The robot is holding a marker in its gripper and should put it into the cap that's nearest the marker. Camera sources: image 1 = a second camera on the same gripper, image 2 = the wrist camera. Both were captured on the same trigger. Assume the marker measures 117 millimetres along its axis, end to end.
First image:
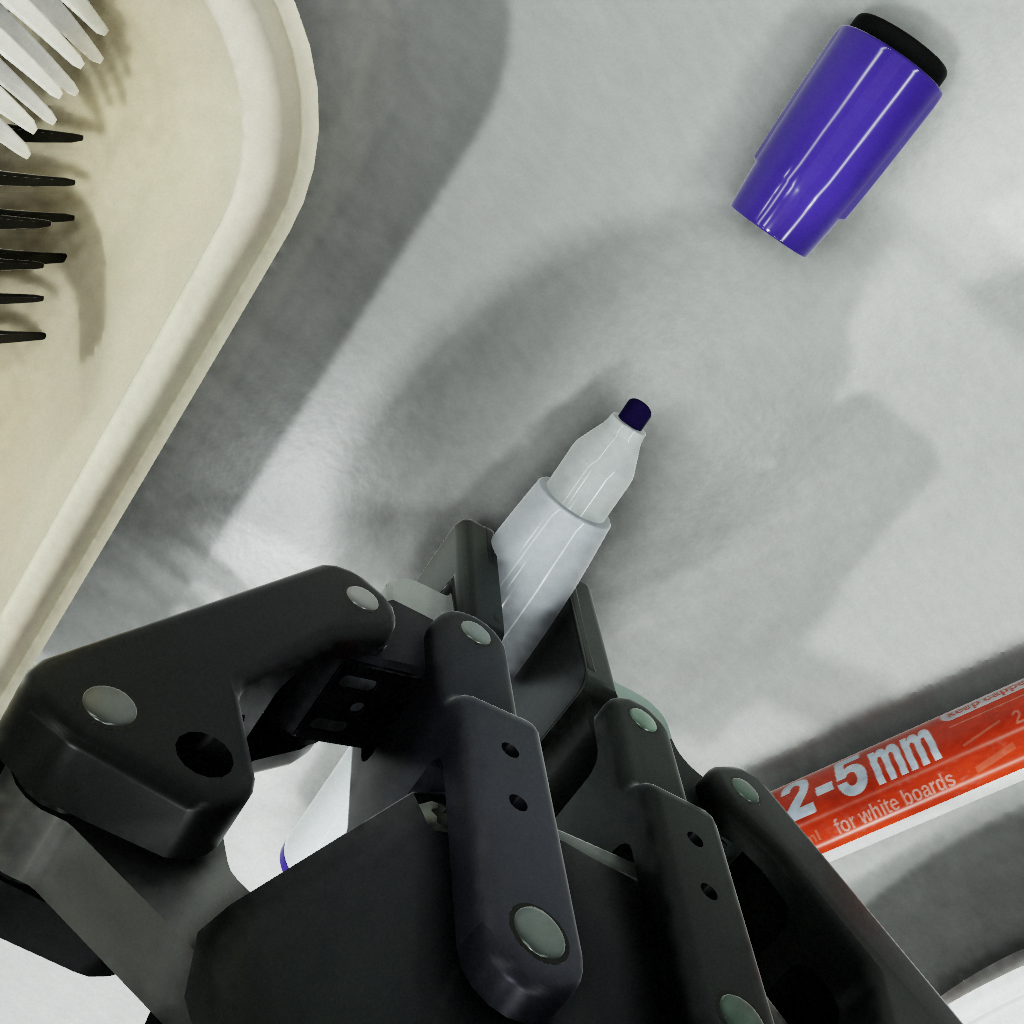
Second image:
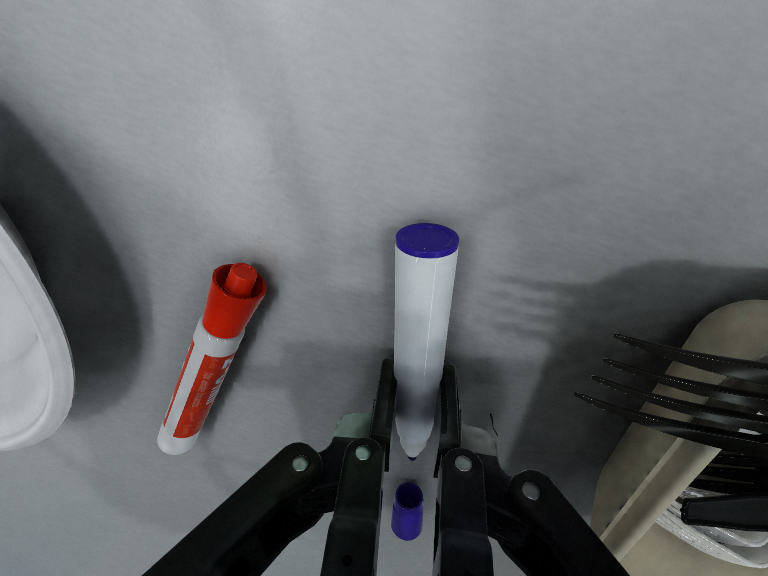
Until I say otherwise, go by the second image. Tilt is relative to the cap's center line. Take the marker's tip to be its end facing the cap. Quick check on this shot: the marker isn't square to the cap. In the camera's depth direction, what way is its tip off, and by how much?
Away from the camera, 2°

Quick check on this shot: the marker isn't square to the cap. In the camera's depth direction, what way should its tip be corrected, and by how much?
Toward the camera, 2°
